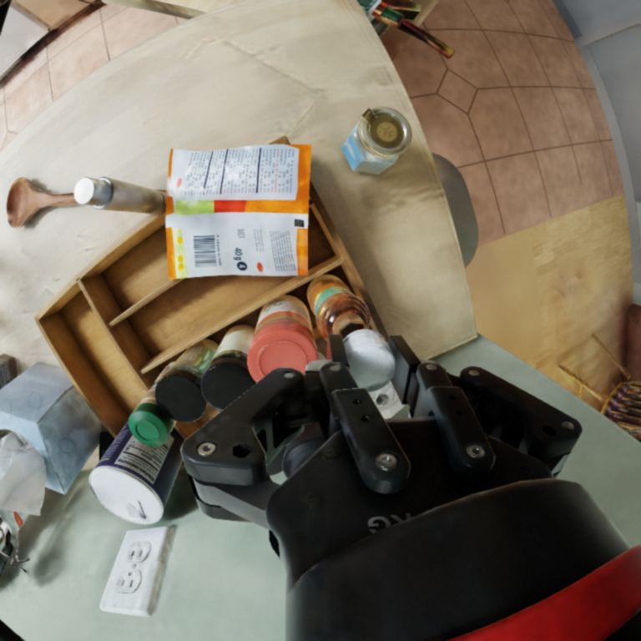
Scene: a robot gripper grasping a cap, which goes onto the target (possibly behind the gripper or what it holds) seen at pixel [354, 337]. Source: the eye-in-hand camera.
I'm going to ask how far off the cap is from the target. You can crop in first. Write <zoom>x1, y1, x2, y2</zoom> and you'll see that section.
<zoom>300, 300, 400, 400</zoom>
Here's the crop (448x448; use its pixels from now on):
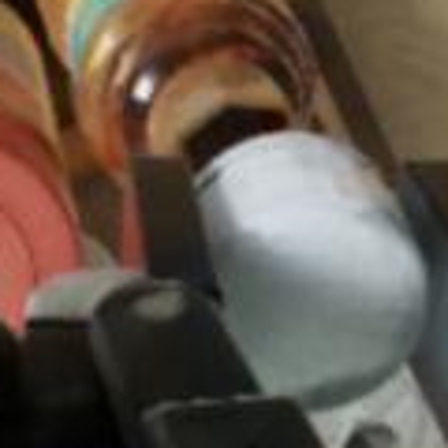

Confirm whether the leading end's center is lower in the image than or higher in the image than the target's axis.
higher

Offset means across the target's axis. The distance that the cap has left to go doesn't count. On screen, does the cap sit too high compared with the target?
Yes

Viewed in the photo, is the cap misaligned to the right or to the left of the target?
Left

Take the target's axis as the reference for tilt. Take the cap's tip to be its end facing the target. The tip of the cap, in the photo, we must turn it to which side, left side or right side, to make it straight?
left

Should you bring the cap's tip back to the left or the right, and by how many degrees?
The left, 4°

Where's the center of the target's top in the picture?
(245, 170)

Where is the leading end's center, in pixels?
(285, 243)

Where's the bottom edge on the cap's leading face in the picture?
(279, 349)

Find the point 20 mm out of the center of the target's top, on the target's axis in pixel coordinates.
(275, 218)

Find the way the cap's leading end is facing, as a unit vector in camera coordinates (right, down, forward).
[-0.04, -0.28, 0.96]

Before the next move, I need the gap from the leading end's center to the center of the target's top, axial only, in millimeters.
35 mm

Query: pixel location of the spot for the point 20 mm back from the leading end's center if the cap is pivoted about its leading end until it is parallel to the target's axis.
(325, 310)

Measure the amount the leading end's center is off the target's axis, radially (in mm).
4 mm
